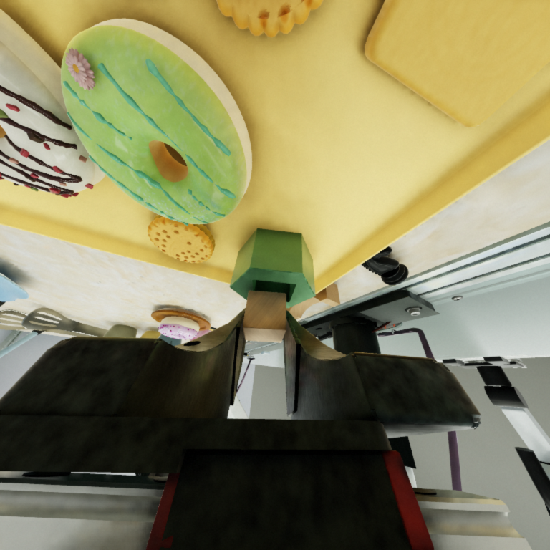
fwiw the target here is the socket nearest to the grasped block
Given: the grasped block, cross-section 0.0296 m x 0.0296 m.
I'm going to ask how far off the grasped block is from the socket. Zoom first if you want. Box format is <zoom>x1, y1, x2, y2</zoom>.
<zoom>210, 260, 310, 360</zoom>
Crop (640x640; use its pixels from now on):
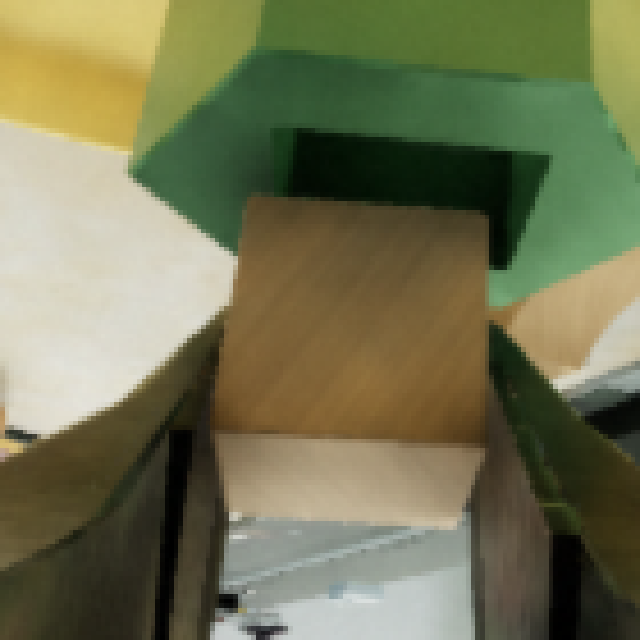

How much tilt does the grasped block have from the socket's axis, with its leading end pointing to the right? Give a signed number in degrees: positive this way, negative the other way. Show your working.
Leading end at [363, 260]
20 mm back along its center line: [351, 405]
If it were straight, that would be at [347, 410]
The difference has a component of 3.9 px to the right
At about 8.23 px/mm, that's 3.9 / 8.23 = 0.5 mm
Its rear end leans asin(0.5 / 20) = 1° that way, so its leading end points to the left
So: -1

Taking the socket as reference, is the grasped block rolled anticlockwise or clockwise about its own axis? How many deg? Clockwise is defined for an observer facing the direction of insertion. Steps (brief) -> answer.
Across its leading end, its midline runs from [251, 251] to [474, 268]
Matched to the socket, that would run from [251, 251] to [473, 269]
So it's rolled about 1° anticlockwise
So: 1° anticlockwise

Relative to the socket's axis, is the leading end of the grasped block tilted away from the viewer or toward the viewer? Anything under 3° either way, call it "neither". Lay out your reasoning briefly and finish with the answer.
If it were straight, the grasped block would be seen about 66° from end-on
It's seen about 61° from end-on
Its rear end leans 66 - 61 = 5° toward the viewer, so its leading end points away from the viewer
So: away

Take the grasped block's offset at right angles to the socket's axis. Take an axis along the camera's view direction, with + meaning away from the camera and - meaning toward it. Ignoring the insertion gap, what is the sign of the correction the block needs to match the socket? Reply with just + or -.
-

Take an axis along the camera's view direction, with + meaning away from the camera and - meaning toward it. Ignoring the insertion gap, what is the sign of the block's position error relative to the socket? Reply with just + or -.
+

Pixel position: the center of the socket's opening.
[402, 205]

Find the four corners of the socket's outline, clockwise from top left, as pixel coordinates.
[271, 125], [553, 155], [508, 270], [277, 247]

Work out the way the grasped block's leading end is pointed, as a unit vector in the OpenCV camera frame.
[0.04, -0.78, 0.62]

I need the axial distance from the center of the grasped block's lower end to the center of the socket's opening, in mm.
2.7

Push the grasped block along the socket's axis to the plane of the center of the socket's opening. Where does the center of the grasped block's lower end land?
[365, 241]
